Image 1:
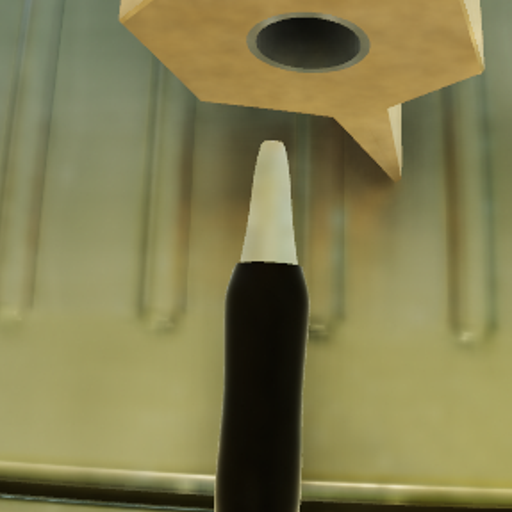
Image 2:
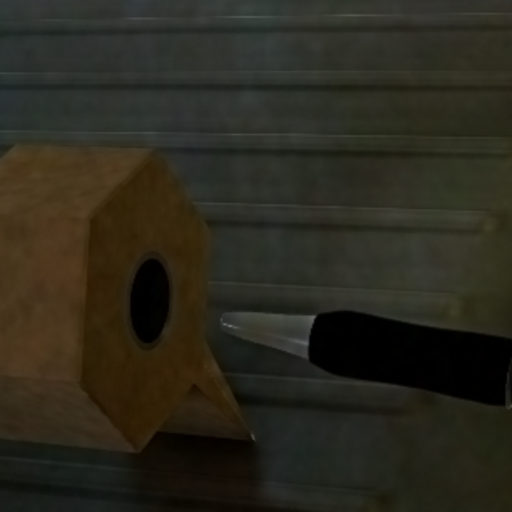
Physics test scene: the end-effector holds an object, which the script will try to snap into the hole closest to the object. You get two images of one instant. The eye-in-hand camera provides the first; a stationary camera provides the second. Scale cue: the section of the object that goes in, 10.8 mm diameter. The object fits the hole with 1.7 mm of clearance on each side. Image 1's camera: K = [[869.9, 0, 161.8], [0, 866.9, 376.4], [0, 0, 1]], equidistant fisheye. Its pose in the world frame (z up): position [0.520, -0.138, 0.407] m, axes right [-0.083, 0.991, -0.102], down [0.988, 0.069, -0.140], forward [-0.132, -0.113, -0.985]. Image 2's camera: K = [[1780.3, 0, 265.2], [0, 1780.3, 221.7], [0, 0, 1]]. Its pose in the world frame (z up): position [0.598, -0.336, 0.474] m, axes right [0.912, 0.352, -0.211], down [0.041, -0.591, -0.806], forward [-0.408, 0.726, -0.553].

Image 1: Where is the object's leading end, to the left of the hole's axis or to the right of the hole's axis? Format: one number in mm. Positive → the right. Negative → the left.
-4.2
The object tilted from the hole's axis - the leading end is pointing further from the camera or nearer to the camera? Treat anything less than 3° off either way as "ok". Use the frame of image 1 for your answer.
nearer
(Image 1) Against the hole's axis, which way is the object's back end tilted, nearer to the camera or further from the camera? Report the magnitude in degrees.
further, 8.9°
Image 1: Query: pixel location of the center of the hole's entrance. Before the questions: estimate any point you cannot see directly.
x=308, y=44
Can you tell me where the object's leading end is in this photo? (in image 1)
x=272, y=142
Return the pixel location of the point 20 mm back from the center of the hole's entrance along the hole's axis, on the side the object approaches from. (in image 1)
x=303, y=179
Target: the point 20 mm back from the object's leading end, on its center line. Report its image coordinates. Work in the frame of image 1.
x=267, y=296
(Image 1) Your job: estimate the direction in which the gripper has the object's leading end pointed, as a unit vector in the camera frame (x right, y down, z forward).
[0.05, -1.00, -0.02]
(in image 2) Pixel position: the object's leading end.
x=222, y=321
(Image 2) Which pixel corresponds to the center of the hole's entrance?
x=150, y=300
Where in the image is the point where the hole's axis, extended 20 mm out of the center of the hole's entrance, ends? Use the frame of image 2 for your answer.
x=258, y=308
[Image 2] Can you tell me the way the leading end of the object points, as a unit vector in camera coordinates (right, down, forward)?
[-0.94, -0.15, 0.30]
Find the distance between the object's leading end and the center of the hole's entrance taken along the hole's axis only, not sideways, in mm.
15.2 mm
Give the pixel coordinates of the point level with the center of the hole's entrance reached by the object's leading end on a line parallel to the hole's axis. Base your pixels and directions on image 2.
x=139, y=315
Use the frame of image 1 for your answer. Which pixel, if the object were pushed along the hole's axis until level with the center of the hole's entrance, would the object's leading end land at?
x=277, y=41
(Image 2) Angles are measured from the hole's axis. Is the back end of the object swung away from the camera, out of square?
Yes
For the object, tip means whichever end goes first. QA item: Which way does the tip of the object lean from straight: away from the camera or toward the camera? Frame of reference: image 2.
The tip leans 6.6° toward the camera.
